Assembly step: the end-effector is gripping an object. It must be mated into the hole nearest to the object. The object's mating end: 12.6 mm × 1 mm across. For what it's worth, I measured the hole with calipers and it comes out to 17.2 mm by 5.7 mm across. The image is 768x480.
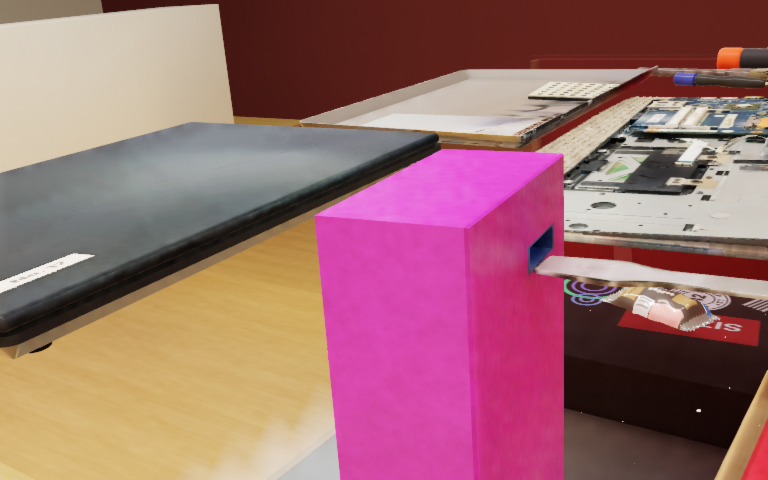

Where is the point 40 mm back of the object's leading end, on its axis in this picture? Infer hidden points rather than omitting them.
(738, 286)
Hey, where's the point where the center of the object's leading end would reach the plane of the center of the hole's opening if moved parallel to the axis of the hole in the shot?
(526, 262)
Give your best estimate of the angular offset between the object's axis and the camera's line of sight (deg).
74 degrees
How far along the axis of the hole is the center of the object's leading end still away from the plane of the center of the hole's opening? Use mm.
3 mm
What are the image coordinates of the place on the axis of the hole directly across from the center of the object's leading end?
(552, 248)
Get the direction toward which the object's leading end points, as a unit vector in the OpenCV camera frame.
[-0.89, -0.10, 0.45]
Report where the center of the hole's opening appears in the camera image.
(541, 247)
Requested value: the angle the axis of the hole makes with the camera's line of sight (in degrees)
74 degrees
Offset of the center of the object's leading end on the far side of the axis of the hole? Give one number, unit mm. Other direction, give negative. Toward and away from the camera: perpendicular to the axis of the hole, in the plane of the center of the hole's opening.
-10
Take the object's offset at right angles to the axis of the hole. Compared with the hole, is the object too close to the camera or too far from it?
Too close
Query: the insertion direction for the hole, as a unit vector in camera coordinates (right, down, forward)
[-0.88, -0.08, 0.46]
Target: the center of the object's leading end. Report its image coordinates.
(538, 263)
